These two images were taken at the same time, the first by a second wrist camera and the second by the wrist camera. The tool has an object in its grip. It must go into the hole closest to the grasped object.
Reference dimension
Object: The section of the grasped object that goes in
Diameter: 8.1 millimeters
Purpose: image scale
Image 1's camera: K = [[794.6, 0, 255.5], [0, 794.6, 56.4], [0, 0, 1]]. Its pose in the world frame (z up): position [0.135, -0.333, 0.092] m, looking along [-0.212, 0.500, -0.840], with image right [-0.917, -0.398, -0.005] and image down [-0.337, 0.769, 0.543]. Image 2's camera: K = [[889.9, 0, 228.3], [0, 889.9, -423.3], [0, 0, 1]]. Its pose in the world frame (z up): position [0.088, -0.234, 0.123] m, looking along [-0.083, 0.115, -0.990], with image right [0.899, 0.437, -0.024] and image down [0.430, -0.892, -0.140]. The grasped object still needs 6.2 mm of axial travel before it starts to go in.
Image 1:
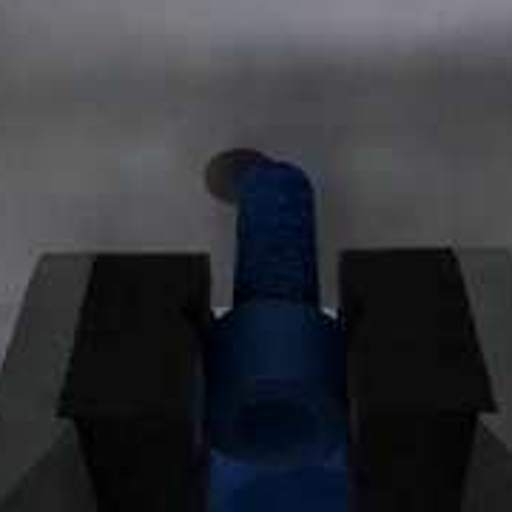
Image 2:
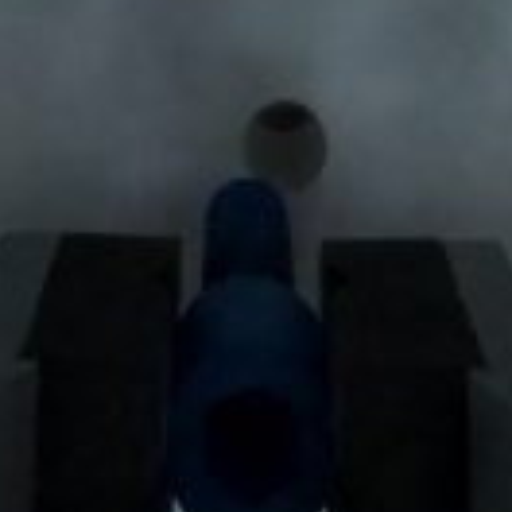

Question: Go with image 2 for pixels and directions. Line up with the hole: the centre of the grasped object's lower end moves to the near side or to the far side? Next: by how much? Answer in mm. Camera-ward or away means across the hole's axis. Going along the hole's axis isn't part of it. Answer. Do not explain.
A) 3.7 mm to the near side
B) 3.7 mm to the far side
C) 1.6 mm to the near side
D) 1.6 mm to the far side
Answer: A
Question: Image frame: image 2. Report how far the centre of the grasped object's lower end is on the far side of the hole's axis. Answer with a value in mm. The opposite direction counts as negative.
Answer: 3.7
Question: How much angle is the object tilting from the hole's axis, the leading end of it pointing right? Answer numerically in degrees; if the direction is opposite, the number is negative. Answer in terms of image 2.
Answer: -1
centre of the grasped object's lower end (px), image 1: (276, 189)
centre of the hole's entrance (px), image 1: (241, 179)
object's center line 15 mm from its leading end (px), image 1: (276, 300)
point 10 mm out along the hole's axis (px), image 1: (239, 241)
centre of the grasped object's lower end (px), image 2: (246, 218)
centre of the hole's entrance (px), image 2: (285, 147)
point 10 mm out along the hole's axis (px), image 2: (289, 198)
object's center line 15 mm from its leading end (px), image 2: (248, 320)
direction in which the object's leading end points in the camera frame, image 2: [0.01, 0.15, 0.99]
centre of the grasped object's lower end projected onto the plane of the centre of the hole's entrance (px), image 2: (246, 185)
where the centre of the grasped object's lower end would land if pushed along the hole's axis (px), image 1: (275, 153)
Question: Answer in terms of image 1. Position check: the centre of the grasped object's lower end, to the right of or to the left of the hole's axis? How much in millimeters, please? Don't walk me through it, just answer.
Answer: 3.9 mm right
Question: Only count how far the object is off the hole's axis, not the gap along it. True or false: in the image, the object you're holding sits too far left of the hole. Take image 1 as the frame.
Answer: False
